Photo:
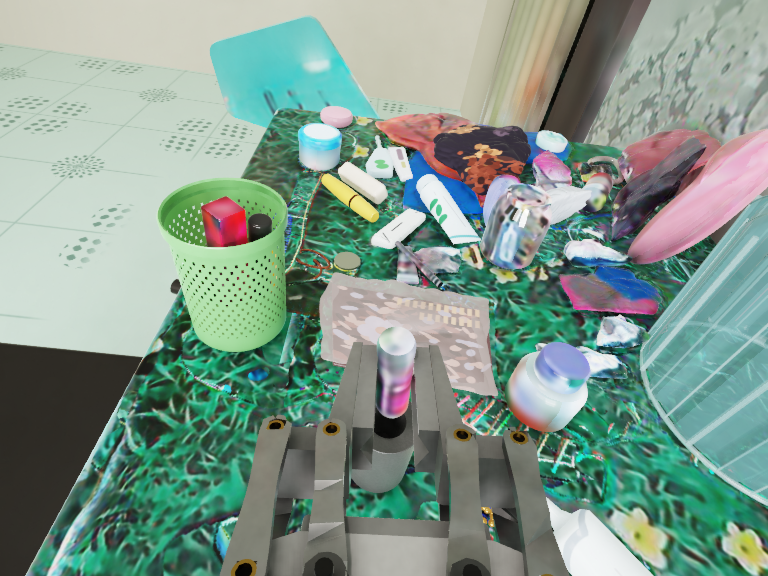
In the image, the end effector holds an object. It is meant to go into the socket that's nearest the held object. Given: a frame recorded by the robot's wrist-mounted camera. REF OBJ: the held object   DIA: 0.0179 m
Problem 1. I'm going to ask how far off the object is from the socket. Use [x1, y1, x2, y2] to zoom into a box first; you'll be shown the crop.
[270, 320, 420, 470]
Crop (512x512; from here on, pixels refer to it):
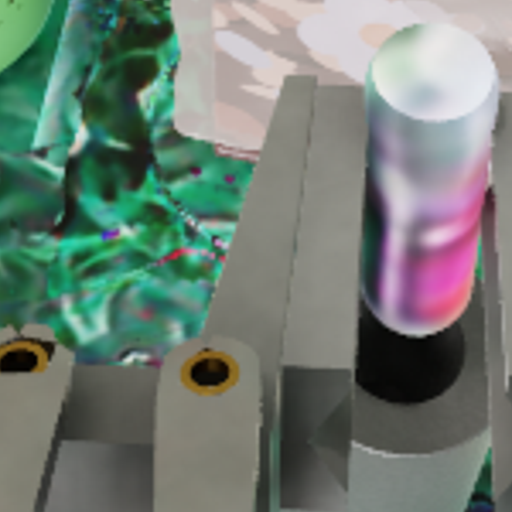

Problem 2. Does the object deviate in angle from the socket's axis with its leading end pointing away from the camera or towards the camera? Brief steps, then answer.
If it were straight, the object would be seen about 32° from end-on
It's seen about 28° from end-on
Its top leans 32 - 28 = 4° towards the camera, so its leading end points away from the camera
Answer: away

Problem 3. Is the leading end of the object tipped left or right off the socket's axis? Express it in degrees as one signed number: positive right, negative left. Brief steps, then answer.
Leading end at (415, 289)
50 mm back along its center line: (430, 109)
If it were straight, that would be at (466, 99)
The difference has a component of 32.6 px left
At about 7.33 px/mm, that's 32.6 / 7.33 = 4.4 mm
Its top leans asin(4.4 / 50) = 5° that way, so its leading end points right
Answer: +5

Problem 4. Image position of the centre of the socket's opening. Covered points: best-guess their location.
(402, 343)

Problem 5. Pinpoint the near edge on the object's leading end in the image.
(403, 337)

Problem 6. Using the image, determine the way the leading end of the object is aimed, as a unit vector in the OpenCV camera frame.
[-0.03, 0.69, 0.72]

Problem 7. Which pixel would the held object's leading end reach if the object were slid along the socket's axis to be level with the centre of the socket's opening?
(400, 345)

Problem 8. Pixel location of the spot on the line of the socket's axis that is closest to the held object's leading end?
(417, 287)
